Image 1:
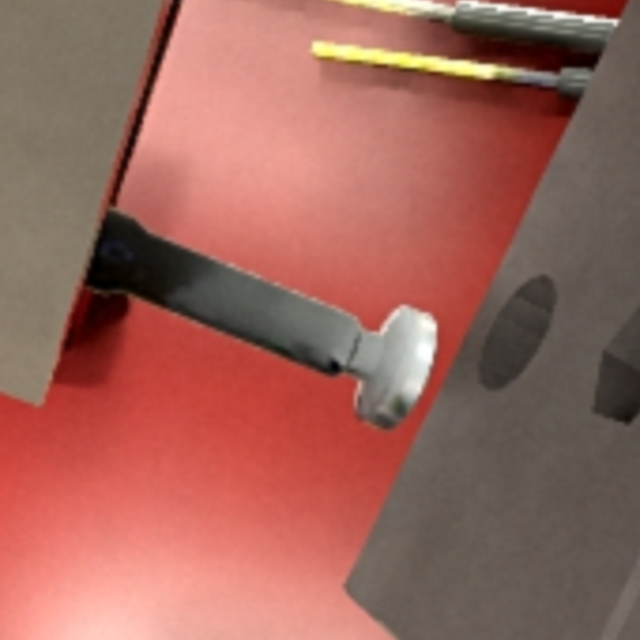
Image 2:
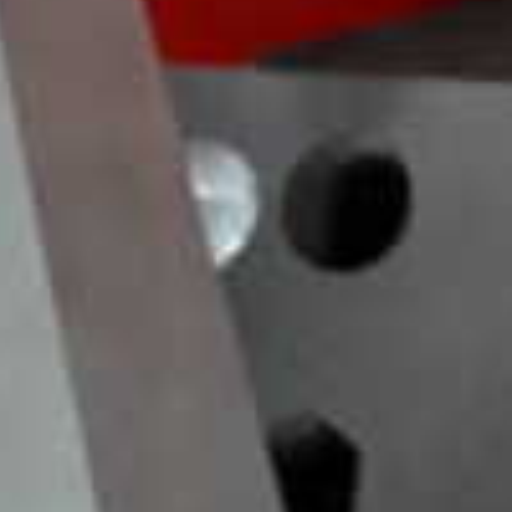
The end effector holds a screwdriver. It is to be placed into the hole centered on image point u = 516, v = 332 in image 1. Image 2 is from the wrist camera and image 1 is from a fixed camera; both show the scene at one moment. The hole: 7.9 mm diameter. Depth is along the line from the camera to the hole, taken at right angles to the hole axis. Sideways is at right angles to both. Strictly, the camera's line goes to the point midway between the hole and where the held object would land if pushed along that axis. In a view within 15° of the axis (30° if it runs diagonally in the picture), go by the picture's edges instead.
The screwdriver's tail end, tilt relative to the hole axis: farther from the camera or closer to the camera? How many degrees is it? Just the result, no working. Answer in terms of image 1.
Farther, 3°
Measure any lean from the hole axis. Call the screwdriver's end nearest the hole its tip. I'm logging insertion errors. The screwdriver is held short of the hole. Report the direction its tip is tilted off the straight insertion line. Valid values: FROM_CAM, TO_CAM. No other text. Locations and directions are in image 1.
TO_CAM
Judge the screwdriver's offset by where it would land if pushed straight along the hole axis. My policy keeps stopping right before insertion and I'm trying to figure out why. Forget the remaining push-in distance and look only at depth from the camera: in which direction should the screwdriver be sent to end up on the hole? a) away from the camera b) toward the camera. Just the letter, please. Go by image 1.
a
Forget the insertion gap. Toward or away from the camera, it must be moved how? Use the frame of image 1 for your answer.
Away from the camera
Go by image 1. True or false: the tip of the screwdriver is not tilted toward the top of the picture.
False
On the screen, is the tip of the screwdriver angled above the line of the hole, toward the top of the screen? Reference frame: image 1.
Yes
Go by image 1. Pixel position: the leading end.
[414, 375]
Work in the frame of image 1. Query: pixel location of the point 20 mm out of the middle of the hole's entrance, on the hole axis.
[225, 180]
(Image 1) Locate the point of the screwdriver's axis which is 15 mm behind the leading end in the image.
[174, 278]
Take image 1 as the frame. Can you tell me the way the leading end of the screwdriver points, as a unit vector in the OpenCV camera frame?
[0.92, 0.38, 0.07]
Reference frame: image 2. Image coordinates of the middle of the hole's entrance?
[344, 202]
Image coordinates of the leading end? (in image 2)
[205, 212]
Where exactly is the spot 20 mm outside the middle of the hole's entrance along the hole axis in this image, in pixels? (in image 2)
[164, 88]
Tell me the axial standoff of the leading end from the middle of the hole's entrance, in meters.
0.0055 m
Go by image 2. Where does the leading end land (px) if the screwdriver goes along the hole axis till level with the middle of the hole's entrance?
[252, 238]
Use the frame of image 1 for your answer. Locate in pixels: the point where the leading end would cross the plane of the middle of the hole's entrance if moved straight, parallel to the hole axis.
[494, 417]
